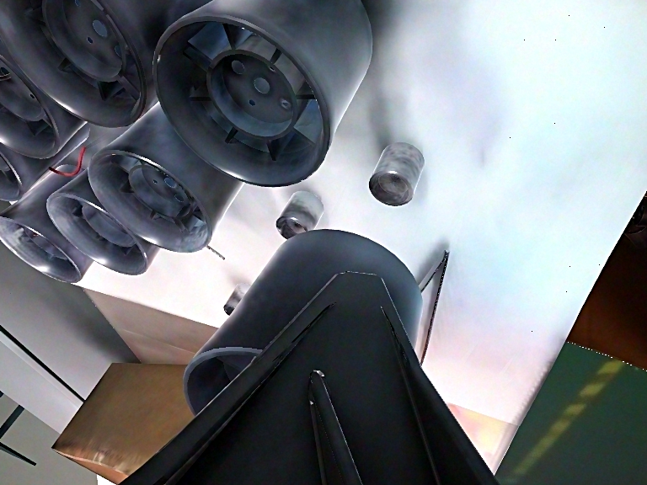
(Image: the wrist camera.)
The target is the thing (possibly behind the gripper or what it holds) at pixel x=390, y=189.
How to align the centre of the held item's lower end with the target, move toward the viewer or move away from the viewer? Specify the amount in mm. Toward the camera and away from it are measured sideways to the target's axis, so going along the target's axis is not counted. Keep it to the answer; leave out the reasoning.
Toward, 4.7 mm
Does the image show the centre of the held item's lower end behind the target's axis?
Yes
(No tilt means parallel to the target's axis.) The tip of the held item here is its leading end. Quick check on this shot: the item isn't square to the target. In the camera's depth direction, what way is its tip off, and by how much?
Away from the camera, 11°
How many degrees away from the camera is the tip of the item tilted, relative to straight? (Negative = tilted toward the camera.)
11°
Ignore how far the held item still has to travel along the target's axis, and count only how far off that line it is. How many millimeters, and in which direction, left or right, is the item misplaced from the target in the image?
1.0 mm, left
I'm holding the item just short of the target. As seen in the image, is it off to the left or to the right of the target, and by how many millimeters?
To the left, 1.0 mm
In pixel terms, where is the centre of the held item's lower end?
[342, 294]
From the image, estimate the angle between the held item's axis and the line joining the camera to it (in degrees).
46°
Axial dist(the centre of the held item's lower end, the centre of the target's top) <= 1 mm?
No
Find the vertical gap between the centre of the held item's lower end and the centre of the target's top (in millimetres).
49.4 mm
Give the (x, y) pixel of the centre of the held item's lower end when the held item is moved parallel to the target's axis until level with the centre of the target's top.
[384, 196]
